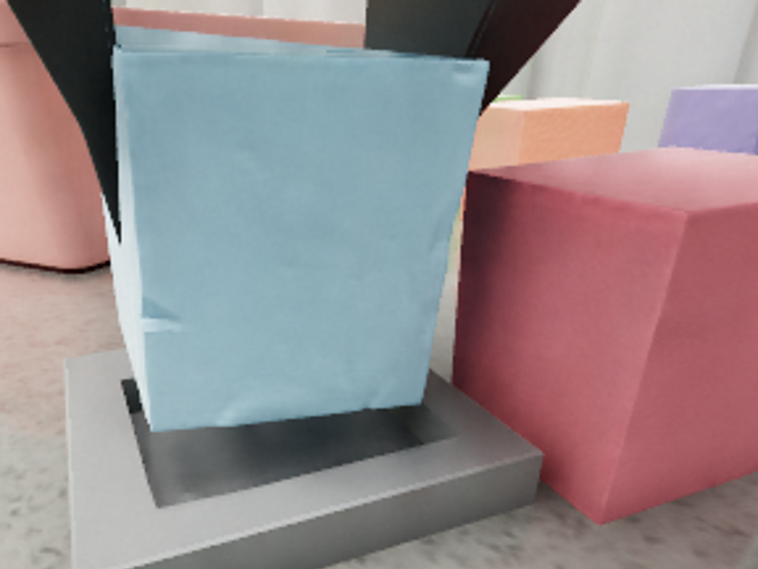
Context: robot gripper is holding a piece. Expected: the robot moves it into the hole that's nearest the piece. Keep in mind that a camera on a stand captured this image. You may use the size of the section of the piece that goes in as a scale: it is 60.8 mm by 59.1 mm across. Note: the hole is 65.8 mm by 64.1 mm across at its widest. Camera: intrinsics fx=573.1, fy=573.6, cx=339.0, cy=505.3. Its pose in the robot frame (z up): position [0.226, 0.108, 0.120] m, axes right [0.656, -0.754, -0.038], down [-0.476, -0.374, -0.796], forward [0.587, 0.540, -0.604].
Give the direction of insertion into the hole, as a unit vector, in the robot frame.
[0.00, 0.00, -1.00]
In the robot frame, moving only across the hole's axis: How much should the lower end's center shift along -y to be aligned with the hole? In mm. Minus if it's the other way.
+8.9
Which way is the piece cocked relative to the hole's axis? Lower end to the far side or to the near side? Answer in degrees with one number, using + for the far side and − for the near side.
+2
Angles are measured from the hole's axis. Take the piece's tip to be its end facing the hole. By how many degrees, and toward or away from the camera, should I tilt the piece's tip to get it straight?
2 degrees, toward the camera.
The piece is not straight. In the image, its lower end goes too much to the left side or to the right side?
left
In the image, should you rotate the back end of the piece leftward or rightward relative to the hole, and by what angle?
Leftward, 7°
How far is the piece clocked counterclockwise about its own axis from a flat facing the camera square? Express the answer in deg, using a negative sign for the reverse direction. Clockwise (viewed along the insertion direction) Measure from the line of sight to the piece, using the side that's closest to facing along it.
+15
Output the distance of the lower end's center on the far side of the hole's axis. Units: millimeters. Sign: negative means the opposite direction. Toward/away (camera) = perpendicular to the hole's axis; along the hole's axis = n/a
+10.1
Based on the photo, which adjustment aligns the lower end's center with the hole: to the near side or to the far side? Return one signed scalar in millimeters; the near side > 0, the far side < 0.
+10.1
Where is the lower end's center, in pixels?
(259, 360)
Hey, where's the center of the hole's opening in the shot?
(272, 405)
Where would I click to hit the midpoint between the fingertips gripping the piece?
(251, 239)
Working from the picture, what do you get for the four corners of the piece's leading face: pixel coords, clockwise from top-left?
(119, 321), (331, 310), (421, 405), (146, 436)
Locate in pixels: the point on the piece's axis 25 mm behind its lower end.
(259, 254)
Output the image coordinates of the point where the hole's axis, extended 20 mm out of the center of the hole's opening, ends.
(262, 323)
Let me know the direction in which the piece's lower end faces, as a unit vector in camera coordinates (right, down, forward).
[-0.09, 0.78, 0.62]
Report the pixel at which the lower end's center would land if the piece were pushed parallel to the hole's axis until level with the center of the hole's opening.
(262, 387)
